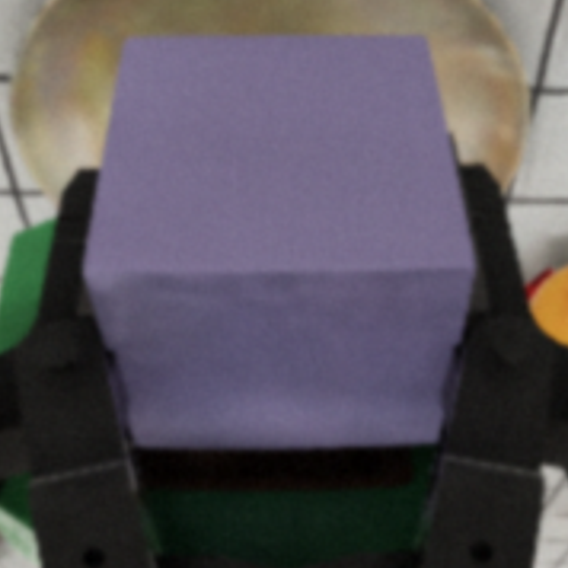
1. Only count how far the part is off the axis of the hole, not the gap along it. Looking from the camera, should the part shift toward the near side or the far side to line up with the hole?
Near side

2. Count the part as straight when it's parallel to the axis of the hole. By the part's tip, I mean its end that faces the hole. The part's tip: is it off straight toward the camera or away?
Toward, by 2°.

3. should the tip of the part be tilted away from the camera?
yes

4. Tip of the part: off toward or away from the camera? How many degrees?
Toward, 2°

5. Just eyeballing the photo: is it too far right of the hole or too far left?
It's too far right.
